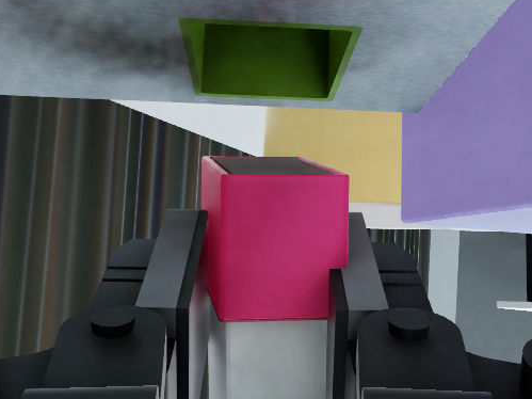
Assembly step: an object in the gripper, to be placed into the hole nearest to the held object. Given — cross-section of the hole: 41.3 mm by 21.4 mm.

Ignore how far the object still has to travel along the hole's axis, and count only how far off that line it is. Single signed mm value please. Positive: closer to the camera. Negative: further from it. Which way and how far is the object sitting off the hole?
-6
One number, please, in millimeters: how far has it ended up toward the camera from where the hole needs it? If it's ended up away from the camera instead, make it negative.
-6 mm
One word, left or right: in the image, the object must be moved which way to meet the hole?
left
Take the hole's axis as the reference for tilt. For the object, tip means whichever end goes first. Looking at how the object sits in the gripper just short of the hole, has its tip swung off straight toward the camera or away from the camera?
Its tip has swung 13° toward the camera.
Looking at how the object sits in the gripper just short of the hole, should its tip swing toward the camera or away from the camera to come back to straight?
Its tip should swing 13° away from the camera.
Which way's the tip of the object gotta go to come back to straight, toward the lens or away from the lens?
Away
